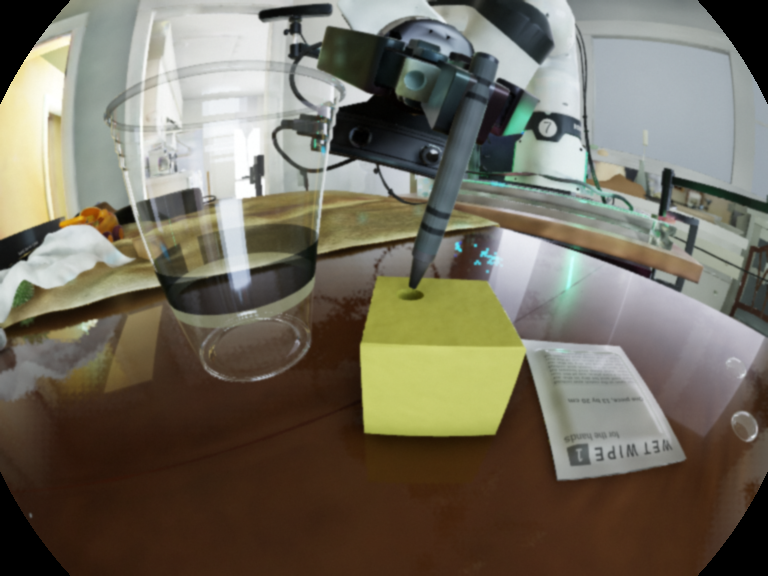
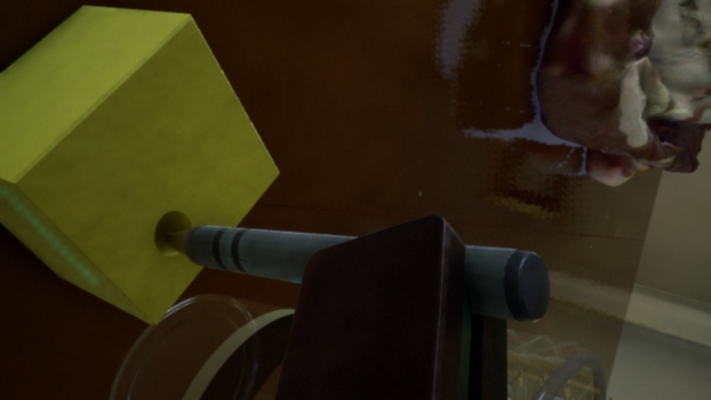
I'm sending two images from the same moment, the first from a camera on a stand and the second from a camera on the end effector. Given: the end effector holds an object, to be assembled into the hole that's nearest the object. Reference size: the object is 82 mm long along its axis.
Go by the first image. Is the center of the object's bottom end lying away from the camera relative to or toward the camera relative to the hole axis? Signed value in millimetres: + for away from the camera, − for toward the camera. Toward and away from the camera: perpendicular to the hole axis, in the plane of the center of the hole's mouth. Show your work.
The first image: leading end at (412, 287), hole at (409, 294)
The second image: leading end at (169, 240), hole at (173, 232)
Let g be the gap along the axis, d the offset away from the first image's camera, and s the offset to the right in the first image
s ≈ 0.7 mm
In the first image it looks 2.3 mm out along the axis: 0.9 g + 0.43 d = 2.3
In the second image it looks 1.8 mm across the axis (down is positive): 0.9 d - 0.43 s = 1.8
Solving: g = 1.4 mm, d = 2.3 mm
Answer: 2.3
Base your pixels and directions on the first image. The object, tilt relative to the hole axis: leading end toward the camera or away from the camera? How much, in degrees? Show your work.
If it were straight, the object would be seen about 66° from end-on
It's seen about 65° from end-on
Its tail end leans 66 - 65 = 1° toward the camera, so its leading end points away from the camera
Answer: away, 1 deg
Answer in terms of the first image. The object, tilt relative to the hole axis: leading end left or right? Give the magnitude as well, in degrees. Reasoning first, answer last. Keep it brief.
Leading end at (412, 287)
50 mm back along its center line: (460, 145)
If it were straight, that would be at (417, 137)
The difference has a component of 42.7 px right
At about 3.3 px/mm, that's 42.7 / 3.3 = 12.9 mm
Its tail end leans asin(12.9 / 50) = 15° that way, so its leading end points left
Answer: left, 15 deg
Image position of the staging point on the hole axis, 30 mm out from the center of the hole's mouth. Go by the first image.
(413, 206)
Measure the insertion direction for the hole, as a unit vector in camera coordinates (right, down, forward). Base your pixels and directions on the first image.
[-0.01, 0.91, 0.42]
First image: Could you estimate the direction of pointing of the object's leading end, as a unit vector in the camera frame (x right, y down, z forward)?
[-0.26, 0.85, 0.45]
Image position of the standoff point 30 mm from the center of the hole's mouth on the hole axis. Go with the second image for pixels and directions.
(281, 273)
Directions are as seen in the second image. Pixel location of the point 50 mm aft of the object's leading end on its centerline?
(342, 259)
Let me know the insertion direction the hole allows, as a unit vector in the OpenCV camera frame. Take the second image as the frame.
[-0.80, -0.22, 0.56]
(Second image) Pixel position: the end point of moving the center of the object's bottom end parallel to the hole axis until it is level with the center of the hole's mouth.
(164, 239)
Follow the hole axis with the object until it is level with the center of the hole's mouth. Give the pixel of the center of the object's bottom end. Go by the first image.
(411, 291)
